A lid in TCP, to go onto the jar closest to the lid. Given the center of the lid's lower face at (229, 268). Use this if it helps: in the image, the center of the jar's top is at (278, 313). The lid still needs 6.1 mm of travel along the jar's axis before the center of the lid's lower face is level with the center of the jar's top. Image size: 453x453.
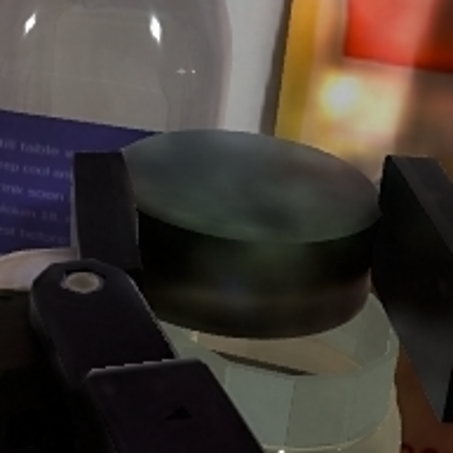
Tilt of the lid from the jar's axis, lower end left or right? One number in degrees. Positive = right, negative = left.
-0.4
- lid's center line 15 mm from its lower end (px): (241, 182)
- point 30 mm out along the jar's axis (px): (304, 140)
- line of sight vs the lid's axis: 64.1°
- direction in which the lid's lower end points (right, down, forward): [-0.08, 0.94, 0.34]
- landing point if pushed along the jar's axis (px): (225, 301)
